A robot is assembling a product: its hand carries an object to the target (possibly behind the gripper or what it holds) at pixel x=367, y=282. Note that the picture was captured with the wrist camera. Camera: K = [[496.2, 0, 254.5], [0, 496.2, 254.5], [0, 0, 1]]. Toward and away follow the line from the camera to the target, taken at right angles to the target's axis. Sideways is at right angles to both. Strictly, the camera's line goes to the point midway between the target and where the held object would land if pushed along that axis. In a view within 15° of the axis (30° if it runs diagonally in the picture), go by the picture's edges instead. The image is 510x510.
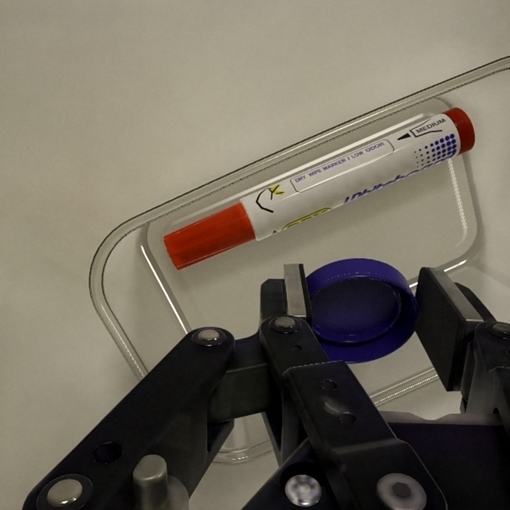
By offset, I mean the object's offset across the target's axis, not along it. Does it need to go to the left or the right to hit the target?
right
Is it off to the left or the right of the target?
left
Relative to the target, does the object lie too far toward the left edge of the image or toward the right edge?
It lies too far toward the left edge.
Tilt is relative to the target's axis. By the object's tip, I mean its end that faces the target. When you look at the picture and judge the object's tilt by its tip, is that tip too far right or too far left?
The tip is too far right.
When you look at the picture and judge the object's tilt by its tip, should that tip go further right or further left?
The tip should go further left.
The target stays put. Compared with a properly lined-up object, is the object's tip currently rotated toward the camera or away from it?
The tip is rotated 7° toward the camera.
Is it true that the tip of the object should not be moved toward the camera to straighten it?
Yes
